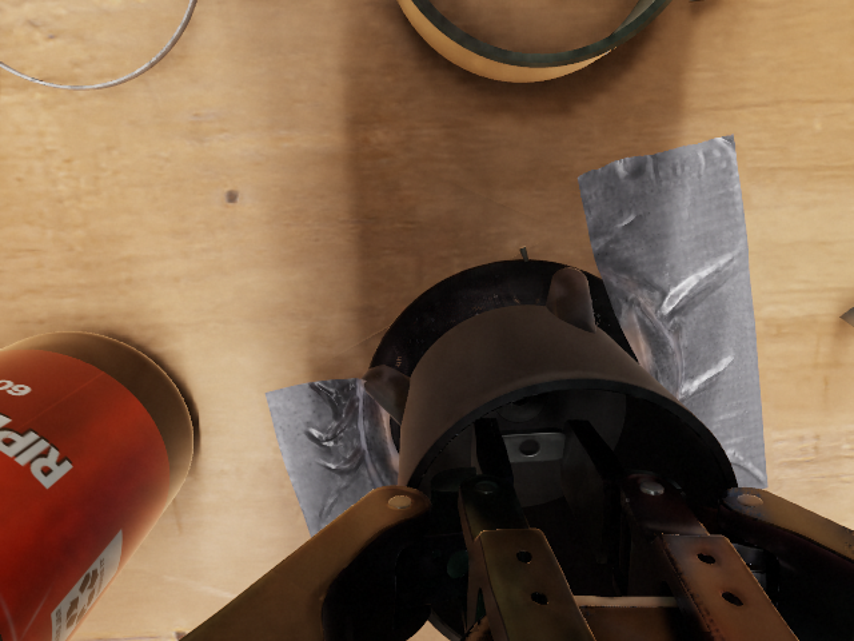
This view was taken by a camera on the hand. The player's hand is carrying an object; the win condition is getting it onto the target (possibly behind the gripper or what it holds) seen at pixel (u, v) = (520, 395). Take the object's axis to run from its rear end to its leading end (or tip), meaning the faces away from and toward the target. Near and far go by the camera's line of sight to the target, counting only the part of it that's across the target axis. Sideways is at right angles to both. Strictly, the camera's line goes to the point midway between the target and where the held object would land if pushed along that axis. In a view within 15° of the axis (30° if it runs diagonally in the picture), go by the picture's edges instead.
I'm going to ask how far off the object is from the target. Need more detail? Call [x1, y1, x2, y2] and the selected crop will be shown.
[440, 320, 600, 480]
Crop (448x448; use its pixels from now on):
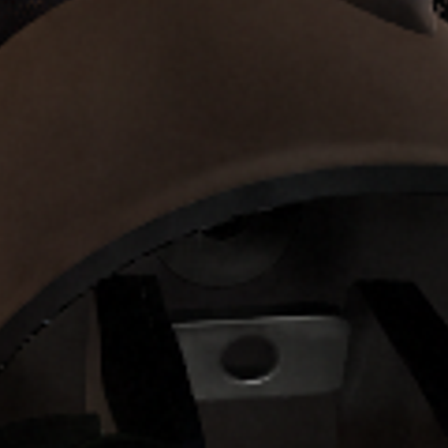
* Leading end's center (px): [244, 344]
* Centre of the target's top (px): [224, 210]
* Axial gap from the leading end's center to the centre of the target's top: 21 mm
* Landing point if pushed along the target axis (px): [211, 260]

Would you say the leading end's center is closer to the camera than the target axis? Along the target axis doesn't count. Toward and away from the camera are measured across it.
No

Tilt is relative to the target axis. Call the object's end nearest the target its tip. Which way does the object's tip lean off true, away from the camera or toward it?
Toward

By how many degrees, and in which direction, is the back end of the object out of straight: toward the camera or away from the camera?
5.4°, away from the camera
